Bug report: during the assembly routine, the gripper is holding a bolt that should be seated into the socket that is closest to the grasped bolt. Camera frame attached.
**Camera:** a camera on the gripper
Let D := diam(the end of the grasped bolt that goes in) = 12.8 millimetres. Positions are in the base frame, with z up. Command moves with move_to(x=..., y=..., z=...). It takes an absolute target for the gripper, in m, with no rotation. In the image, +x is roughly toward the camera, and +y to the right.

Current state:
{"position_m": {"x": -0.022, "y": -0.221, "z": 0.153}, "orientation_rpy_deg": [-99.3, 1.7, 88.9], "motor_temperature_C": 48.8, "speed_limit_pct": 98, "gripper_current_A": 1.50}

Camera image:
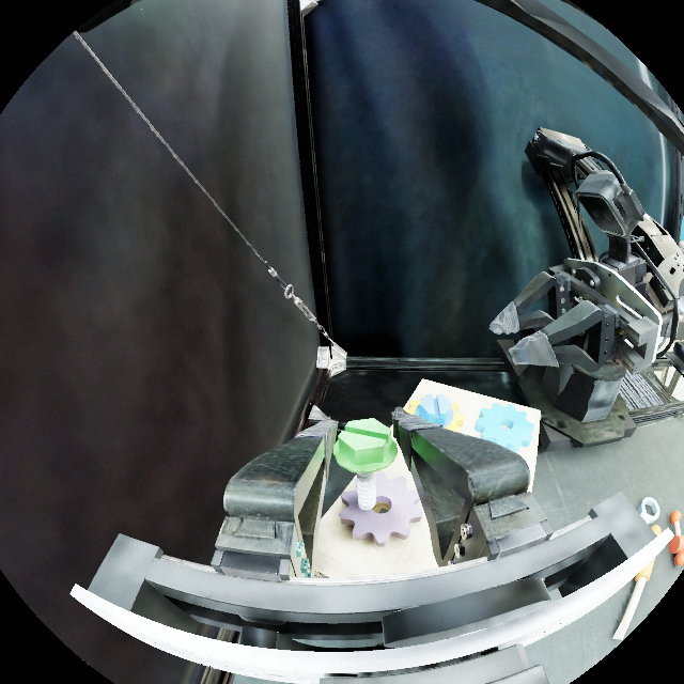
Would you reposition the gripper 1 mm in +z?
move_to(x=-0.022, y=-0.221, z=0.154)
